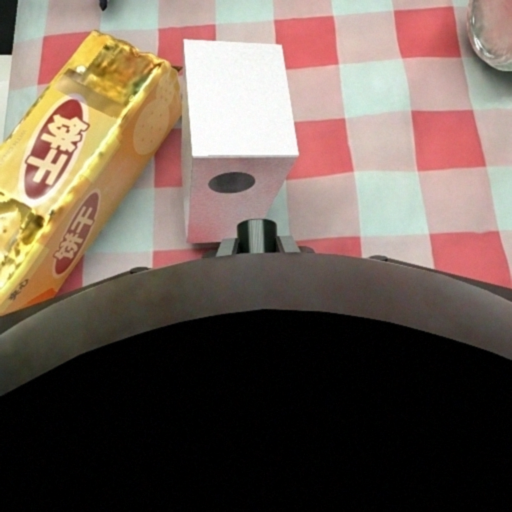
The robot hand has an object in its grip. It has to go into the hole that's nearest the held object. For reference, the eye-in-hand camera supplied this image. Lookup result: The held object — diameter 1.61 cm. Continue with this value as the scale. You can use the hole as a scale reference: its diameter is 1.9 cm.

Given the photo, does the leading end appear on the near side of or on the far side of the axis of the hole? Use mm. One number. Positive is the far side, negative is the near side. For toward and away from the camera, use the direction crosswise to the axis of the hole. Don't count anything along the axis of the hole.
3.6
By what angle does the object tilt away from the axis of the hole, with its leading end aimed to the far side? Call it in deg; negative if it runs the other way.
0
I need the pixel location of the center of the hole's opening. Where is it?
(231, 183)
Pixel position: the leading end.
(256, 225)
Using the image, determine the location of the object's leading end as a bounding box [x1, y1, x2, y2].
[236, 218, 276, 232]
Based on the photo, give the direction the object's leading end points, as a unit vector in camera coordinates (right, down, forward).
[-0.05, -0.96, 0.27]
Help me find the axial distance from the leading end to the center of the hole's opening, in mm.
17.7 mm
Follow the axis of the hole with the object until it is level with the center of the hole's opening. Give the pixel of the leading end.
(251, 185)
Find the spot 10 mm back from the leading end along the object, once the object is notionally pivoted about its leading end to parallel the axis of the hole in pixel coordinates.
(259, 249)
